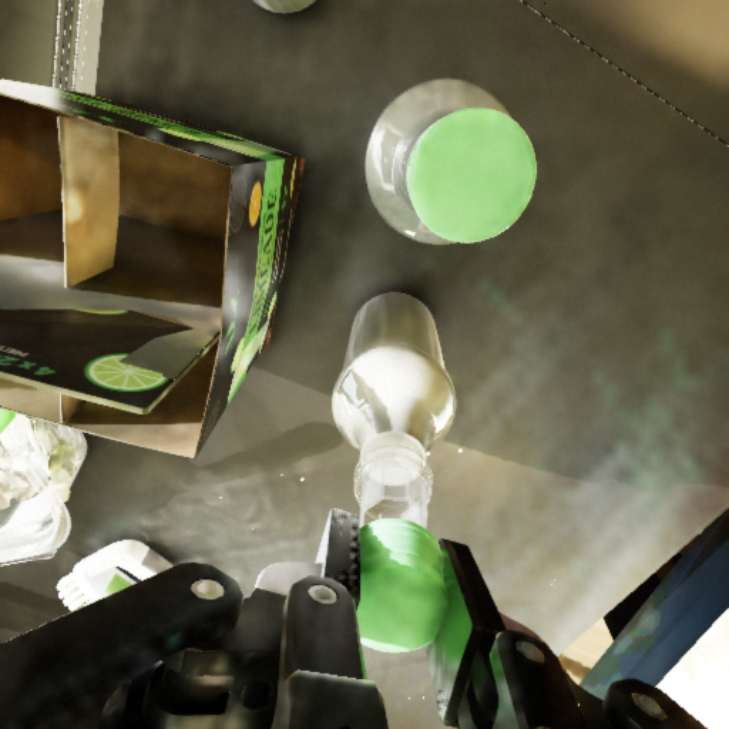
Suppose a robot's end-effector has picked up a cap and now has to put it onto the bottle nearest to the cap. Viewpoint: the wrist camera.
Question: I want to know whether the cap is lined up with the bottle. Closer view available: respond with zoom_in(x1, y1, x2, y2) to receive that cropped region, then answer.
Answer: zoom_in(270, 410, 490, 630)
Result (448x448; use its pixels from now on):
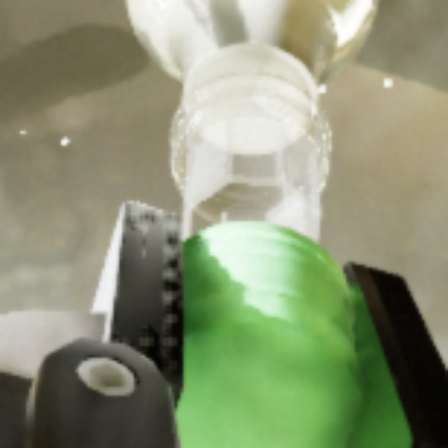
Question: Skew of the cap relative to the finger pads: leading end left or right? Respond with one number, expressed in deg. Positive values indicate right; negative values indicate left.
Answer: 0
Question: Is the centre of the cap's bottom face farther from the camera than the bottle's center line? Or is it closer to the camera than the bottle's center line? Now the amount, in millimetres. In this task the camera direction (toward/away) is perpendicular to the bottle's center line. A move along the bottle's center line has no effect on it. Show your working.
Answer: Leading end at [250, 302], bottle at [249, 231]
Gap along the axis ≈ 12.6 mm
Pushed straight on, it lands at [251, 232]
Its miss has a component of 0.5 px farther from the camera
Scale that way ≈ 5.65 px/mm
Offset = 0.5 / 5.65 = 0.1 mm
Answer: 0.1 mm farther
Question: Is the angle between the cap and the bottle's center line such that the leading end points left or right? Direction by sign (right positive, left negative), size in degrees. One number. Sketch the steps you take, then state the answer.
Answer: Leading end at [250, 302]
10 mm back along its center line: [250, 363]
If it were straight, that would be at [250, 368]
The difference has a component of 0.4 px right
At about 8.56 px/mm, that's 0.4 / 8.56 = 0.0 mm
Its rear end leans asin(0.0 / 10) = 0° that way
Answer: 0
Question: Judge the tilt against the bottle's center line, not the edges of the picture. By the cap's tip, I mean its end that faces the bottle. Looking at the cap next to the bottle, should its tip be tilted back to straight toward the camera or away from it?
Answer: Its tip should be tilted back toward the camera.
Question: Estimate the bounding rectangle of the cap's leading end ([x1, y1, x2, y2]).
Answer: [152, 219, 350, 380]
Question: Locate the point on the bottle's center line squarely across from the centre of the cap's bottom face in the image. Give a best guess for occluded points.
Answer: [249, 302]
